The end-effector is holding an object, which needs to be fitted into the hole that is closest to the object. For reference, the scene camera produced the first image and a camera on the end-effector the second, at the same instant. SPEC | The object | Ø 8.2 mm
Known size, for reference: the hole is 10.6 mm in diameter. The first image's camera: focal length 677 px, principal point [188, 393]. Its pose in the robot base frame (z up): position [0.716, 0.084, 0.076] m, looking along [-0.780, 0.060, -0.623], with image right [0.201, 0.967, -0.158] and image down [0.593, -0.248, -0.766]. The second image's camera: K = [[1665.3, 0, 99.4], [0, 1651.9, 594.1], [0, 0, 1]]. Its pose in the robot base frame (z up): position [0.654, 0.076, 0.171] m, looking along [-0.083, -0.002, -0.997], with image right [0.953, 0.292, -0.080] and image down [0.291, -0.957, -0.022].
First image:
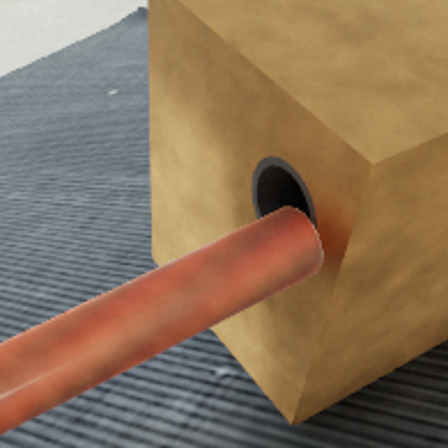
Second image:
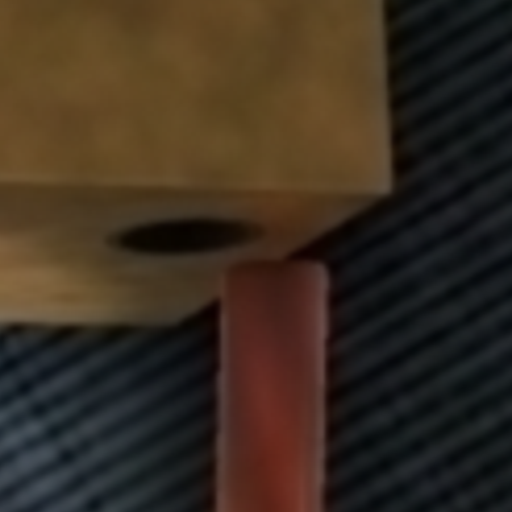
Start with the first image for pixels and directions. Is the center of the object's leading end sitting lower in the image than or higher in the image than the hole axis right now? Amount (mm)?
lower, 4 mm

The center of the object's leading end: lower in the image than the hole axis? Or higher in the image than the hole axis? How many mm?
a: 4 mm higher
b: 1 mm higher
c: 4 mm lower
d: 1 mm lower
c

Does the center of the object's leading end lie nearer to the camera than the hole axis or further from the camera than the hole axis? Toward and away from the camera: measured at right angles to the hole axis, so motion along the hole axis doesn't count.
nearer

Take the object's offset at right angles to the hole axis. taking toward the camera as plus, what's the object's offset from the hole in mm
+6 mm

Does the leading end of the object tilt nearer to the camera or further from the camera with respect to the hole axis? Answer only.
nearer

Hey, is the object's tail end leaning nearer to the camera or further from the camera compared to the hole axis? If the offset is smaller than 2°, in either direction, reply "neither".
further
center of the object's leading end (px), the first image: [301, 239]
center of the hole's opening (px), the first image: [282, 209]
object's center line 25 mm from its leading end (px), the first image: [105, 337]
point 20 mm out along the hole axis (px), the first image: [139, 271]
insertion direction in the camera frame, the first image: [0.84, -0.43, 0.32]
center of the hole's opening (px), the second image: [184, 237]
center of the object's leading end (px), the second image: [274, 266]
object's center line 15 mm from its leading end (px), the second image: [270, 455]
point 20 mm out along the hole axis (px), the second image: [197, 486]
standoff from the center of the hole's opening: 3 mm
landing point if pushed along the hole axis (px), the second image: [272, 233]
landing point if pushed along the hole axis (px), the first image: [320, 230]
